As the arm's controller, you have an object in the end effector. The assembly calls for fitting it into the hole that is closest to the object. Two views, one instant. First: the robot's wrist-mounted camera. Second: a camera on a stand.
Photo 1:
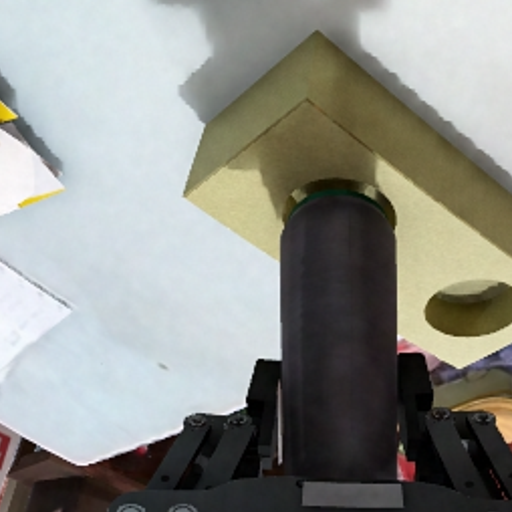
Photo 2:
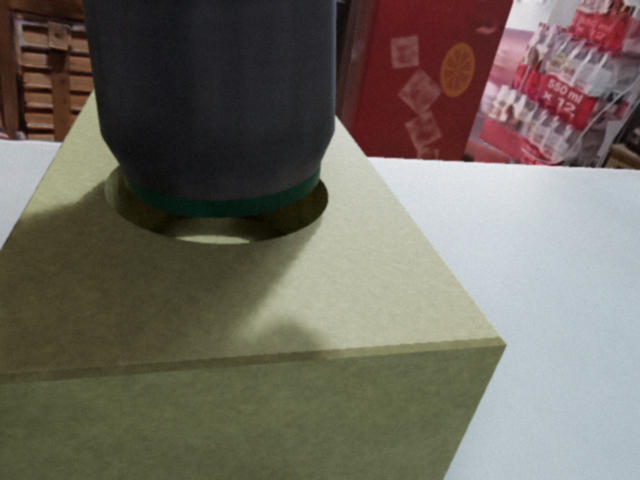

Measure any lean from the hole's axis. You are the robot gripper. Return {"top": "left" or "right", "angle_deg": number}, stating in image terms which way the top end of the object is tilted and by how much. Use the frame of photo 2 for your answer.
{"top": "left", "angle_deg": 5}

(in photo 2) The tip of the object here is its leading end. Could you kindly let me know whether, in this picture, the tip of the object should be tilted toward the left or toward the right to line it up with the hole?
The tip should be tilted toward the left.

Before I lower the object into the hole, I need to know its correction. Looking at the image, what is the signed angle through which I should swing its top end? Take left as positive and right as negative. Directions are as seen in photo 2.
-5°
